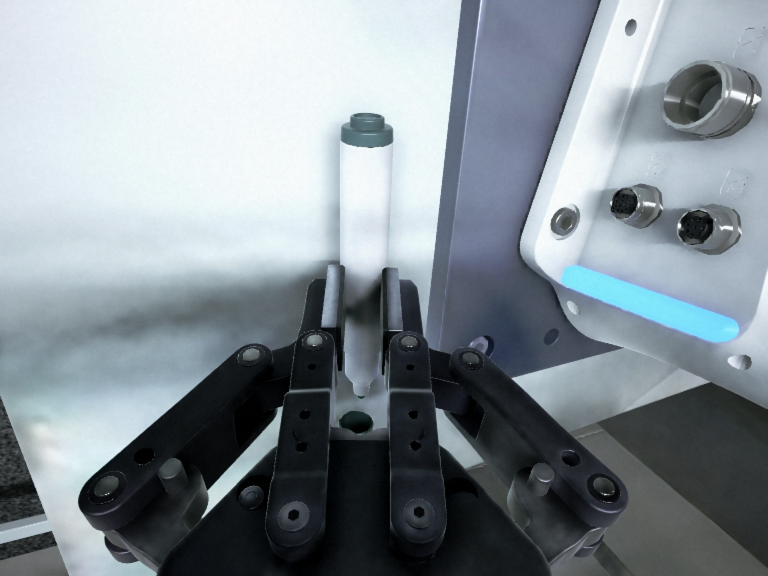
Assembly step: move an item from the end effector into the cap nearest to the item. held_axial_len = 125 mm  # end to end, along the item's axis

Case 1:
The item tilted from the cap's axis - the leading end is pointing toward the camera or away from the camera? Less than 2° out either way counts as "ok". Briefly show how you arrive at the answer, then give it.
Leading end at [361, 397]
50 mm back along its center line: [363, 307]
If it were straight, that would be at [362, 301]
The difference has a component of 5.7 px toward the camera
At about 1.12 px/mm, that's 5.7 / 1.12 = 5.1 mm
Its back end leans asin(5.1 / 50) = 6° that way, so its leading end points away from the camera
Final answer: Away
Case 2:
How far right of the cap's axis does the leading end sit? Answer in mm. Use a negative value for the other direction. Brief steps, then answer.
Leading end at [361, 397], cap at [356, 422]
Gap along the axis ≈ 16.8 mm
Pushed straight in, it lands at [360, 425]
Its miss has a component of 4.7 px right
Scale that way ≈ 2.09 px/mm
Offset = 4.7 / 2.09 = 2.2 mm
Final answer: 2.2
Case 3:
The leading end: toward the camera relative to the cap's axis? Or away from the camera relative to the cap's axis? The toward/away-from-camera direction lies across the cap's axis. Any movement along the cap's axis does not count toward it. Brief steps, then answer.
Leading end at [361, 397], cap at [356, 422]
Gap along the axis ≈ 16.8 mm
Pushed straight in, it lands at [360, 425]
Its miss has a component of 3.4 px toward the camera
Scale that way ≈ 1.43 px/mm
Offset = 3.4 / 1.43 = 2.4 mm
Final answer: Toward
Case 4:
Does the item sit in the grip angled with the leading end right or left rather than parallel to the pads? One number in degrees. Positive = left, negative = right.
1
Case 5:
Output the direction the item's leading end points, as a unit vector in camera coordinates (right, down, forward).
[-0.04, 0.85, 0.52]
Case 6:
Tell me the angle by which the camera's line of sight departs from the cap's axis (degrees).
49°
